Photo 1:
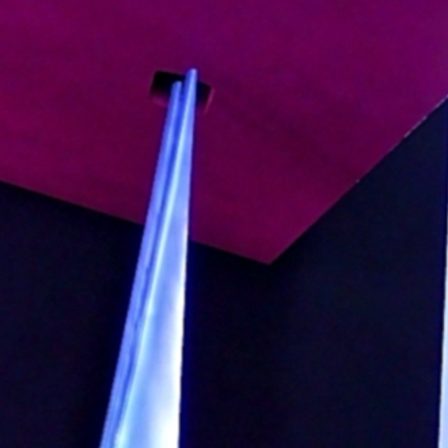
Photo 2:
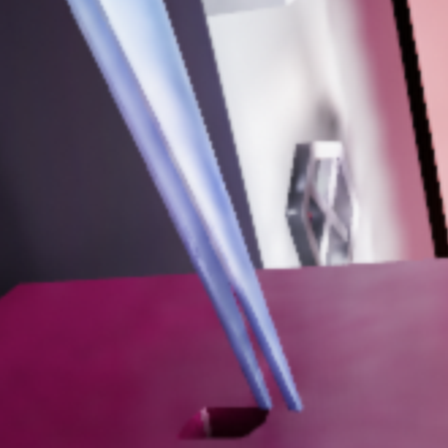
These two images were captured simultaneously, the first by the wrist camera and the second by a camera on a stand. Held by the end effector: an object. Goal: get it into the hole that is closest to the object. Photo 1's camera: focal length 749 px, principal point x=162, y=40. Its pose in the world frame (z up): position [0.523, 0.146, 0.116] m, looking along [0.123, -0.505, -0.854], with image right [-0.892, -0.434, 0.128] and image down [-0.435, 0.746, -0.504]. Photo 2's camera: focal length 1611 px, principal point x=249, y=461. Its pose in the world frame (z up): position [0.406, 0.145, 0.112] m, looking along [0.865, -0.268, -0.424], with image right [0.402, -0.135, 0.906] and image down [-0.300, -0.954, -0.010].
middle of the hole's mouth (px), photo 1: x=180, y=93
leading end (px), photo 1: x=184, y=77
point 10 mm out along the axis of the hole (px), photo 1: x=153, y=186
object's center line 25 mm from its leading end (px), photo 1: x=148, y=373
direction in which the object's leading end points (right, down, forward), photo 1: [0.13, -0.89, 0.45]
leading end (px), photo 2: x=281, y=407
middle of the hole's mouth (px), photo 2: x=225, y=422
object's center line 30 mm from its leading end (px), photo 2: x=153, y=86
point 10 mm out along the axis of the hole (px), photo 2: x=199, y=317
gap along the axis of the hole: 1 mm
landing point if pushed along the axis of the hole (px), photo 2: x=284, y=420
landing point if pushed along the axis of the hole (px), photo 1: x=188, y=66
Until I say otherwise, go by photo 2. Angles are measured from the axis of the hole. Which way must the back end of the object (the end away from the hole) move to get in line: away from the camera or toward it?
Away from the camera
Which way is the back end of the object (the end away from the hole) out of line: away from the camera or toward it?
Toward it
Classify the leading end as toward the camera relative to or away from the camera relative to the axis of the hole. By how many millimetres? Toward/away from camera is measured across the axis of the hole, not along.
toward, 2 mm
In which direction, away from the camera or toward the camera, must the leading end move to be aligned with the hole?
away
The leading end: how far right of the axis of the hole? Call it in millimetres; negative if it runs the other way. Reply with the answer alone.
+5
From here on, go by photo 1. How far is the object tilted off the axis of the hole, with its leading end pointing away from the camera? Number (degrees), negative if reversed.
-5
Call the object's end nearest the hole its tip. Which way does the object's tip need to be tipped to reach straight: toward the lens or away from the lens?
Away from the lens, by 5°.
